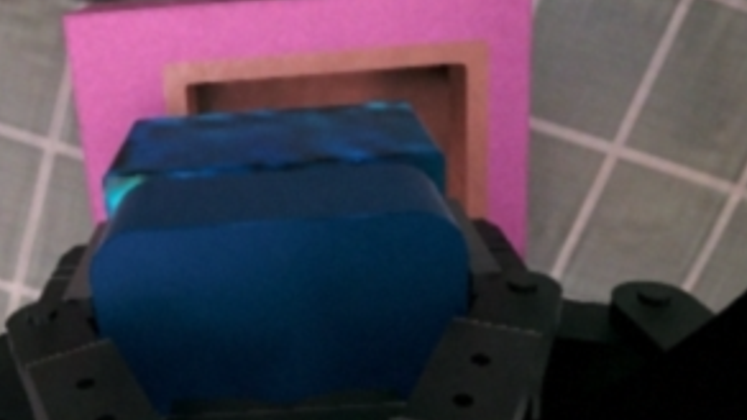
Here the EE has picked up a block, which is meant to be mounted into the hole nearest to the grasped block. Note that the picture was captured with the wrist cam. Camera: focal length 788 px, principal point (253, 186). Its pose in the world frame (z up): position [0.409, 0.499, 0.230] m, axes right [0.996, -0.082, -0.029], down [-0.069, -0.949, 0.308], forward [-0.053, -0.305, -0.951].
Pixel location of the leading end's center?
(278, 236)
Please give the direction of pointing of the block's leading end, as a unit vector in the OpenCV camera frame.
[0.01, -0.35, 0.94]
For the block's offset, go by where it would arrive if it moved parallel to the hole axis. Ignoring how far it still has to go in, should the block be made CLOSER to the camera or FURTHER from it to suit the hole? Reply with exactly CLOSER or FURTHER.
CLOSER
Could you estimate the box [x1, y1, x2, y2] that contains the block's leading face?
[132, 99, 410, 356]
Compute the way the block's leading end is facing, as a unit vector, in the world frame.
[-0.01, 0.05, -1.00]
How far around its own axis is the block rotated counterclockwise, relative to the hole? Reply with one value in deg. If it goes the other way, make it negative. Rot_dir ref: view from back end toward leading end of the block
0
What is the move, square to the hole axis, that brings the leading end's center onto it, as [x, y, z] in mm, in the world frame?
[13.4, 4.3, 0.0]
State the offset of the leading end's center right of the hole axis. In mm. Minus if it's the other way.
-13.5
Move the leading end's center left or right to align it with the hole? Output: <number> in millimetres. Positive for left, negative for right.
-13.5
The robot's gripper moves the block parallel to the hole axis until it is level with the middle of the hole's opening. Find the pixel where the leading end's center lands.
(278, 225)
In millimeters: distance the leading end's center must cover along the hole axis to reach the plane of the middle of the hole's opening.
6.9 mm
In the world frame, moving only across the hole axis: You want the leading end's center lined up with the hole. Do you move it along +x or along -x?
+x
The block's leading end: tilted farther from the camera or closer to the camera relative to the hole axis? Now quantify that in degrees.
Closer, 3°
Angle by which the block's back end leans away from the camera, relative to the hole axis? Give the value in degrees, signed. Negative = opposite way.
3
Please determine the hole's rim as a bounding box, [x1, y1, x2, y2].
[184, 62, 467, 333]
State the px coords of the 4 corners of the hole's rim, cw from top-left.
(184, 83), (467, 62), (466, 318), (211, 333)
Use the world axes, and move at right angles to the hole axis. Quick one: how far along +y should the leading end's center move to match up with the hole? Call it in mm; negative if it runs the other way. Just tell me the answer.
4.3
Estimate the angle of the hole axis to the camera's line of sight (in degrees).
20°
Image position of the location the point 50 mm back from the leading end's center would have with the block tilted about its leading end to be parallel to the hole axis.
(279, 338)
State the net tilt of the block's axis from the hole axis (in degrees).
3°
